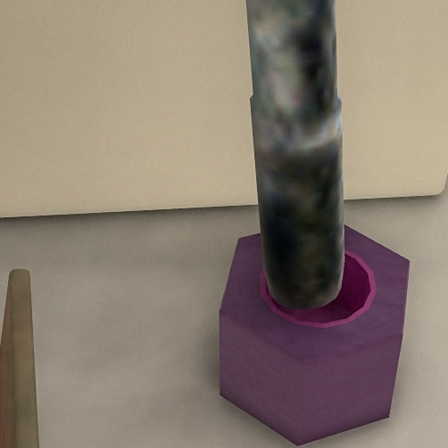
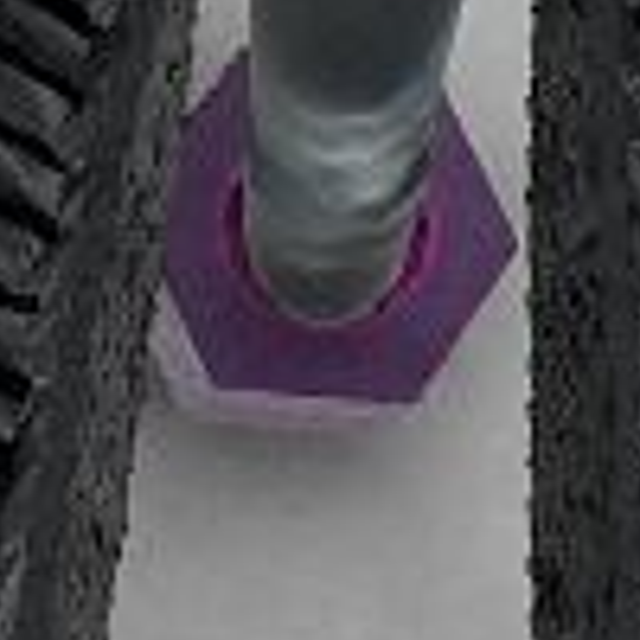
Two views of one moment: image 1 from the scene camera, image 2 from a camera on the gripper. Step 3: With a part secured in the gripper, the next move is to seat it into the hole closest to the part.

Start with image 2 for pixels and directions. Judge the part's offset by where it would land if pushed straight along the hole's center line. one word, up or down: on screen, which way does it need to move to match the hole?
up
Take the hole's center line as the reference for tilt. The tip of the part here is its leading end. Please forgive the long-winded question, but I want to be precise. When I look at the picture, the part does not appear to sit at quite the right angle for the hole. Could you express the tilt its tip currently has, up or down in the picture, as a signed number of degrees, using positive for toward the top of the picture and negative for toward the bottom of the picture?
-3°
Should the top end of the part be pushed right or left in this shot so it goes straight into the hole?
Right.
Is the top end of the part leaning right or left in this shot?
Left.
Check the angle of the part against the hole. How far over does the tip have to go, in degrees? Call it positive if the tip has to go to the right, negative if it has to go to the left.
-8°
